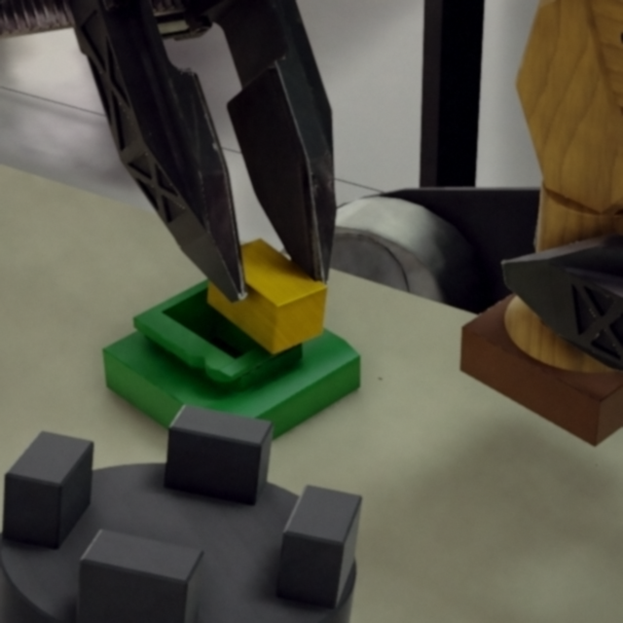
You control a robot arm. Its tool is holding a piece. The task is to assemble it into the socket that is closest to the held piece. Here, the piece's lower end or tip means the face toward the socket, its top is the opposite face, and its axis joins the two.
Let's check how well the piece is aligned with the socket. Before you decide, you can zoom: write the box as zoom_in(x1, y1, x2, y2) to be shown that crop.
zoom_in(90, 150, 440, 500)
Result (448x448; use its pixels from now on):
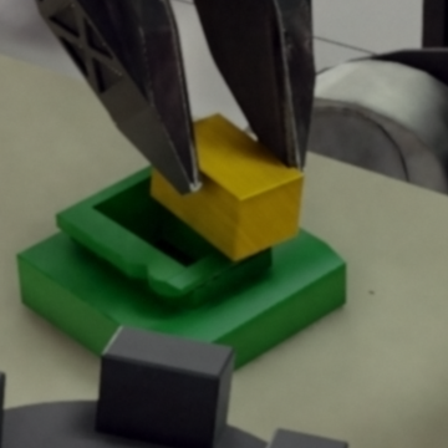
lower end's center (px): (223, 216)
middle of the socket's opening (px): (172, 217)
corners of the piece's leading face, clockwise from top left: (147, 196), (213, 171), (300, 237), (233, 264)
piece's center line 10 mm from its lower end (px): (227, 172)
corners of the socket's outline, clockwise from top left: (89, 207), (159, 170), (256, 228), (186, 268)
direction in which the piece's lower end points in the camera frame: [-0.09, 0.82, 0.56]
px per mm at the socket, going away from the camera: 3.0
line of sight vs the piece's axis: 55°
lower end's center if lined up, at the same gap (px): (172, 210)
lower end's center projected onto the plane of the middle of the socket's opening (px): (223, 223)
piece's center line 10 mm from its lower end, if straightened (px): (221, 172)

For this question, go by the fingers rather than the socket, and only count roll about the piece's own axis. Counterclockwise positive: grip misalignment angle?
+9°

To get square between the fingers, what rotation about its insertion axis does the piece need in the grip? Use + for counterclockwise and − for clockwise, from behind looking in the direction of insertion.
-9°

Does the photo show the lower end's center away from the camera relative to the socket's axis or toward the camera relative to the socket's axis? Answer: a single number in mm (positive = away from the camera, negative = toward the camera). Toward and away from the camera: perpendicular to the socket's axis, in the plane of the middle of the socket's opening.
-2.7

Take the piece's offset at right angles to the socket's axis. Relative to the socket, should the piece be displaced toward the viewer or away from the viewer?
Away from the viewer

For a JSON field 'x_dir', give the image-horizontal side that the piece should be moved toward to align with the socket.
left

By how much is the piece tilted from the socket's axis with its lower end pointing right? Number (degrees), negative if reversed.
-6

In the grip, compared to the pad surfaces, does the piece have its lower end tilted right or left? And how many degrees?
0°

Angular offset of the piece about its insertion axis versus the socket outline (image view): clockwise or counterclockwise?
clockwise
